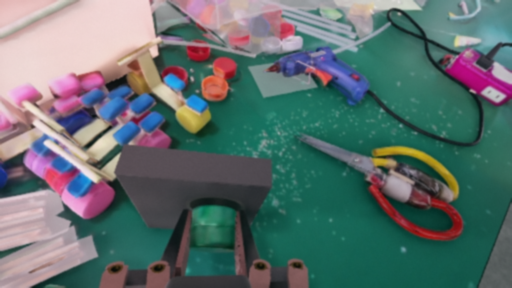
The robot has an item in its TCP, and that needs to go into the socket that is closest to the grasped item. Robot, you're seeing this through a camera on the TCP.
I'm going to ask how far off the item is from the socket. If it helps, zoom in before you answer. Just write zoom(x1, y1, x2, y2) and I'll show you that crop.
zoom(170, 170, 270, 270)
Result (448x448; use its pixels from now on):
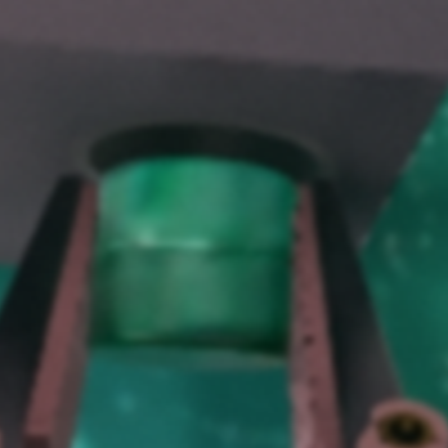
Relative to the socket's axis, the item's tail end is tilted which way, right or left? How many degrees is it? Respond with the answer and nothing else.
0.2° right
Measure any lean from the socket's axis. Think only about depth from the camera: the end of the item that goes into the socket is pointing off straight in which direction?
Toward the camera
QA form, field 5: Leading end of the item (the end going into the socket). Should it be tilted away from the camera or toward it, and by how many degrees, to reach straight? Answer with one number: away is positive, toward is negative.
4.4°
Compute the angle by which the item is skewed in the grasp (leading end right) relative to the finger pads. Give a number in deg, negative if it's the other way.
2.9
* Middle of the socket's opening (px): (205, 166)
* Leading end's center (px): (201, 181)
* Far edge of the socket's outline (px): (202, 202)
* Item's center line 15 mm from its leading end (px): (191, 279)
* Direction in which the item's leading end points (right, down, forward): [0.02, -0.87, 0.49]
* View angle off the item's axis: 75.8°
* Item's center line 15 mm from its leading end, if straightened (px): (191, 277)
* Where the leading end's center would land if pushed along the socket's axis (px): (203, 166)
